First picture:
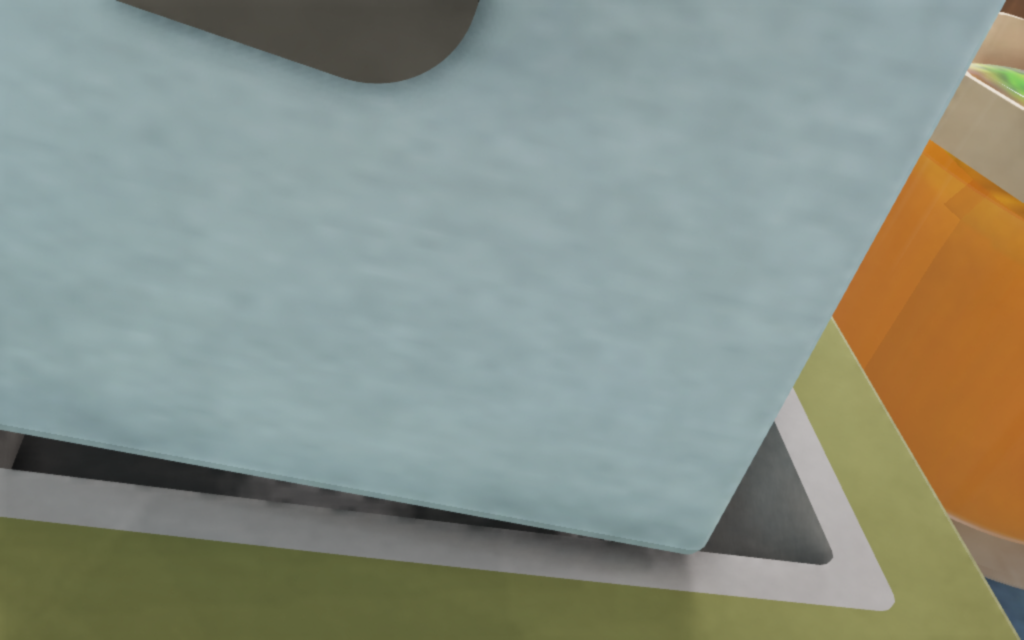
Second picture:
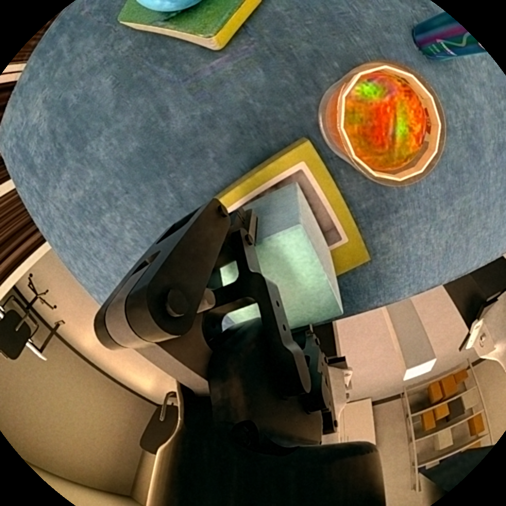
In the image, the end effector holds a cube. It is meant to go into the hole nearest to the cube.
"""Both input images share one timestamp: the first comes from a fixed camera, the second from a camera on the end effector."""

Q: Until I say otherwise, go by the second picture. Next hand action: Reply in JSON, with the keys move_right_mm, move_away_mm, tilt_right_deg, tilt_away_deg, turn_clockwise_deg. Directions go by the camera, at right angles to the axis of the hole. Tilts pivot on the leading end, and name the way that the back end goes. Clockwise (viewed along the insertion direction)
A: {"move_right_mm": 8.0, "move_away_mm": -6.5, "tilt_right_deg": 1, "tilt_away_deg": 0, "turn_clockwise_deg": -5}
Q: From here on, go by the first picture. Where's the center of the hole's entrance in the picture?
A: [414, 257]
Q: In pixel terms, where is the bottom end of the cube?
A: [319, 232]
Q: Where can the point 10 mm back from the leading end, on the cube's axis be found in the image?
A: [334, 147]
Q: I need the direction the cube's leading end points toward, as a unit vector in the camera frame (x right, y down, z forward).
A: [-0.26, 0.78, 0.57]
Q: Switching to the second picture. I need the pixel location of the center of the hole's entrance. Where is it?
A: [285, 227]
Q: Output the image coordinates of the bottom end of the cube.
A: [275, 235]
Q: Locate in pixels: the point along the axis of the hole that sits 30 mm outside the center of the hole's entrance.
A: [286, 247]
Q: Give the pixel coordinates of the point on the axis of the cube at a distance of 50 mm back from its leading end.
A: [272, 274]
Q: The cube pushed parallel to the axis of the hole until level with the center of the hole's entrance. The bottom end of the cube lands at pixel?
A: [276, 234]
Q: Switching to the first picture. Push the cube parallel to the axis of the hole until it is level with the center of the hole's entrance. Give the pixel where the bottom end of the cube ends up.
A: [316, 245]
